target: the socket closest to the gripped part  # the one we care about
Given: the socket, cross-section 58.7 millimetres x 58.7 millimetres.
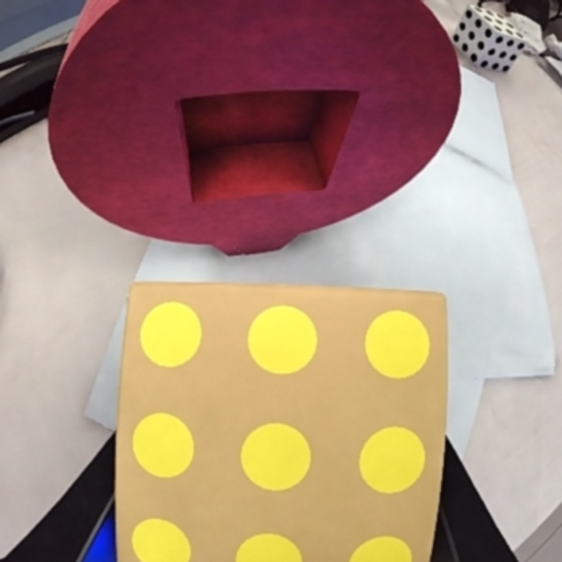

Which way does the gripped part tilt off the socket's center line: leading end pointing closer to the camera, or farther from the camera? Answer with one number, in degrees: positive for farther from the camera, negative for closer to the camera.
-2.5

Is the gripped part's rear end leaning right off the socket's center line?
No

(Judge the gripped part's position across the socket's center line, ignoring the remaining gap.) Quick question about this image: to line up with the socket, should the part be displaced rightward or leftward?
It should be displaced rightward.

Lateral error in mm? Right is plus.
-2.8 mm

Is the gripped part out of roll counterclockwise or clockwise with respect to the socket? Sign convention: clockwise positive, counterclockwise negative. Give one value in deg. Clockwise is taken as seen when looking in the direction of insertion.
-9.3

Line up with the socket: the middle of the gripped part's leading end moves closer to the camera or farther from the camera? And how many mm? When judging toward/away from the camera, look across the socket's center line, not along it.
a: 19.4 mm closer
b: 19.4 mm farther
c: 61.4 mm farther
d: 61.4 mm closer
b

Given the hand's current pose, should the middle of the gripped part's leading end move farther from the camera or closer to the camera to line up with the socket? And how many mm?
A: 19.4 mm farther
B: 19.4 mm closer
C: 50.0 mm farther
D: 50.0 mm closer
A

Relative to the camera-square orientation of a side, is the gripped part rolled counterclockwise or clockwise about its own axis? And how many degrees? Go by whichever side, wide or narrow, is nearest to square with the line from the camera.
1.9° counterclockwise
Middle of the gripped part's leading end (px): (289, 315)
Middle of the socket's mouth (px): (264, 151)
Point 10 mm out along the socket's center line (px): (269, 171)
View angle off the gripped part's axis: 78.7°
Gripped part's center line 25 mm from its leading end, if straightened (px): (308, 417)
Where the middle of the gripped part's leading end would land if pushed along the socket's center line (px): (248, 116)
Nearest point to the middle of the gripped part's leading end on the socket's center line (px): (302, 329)
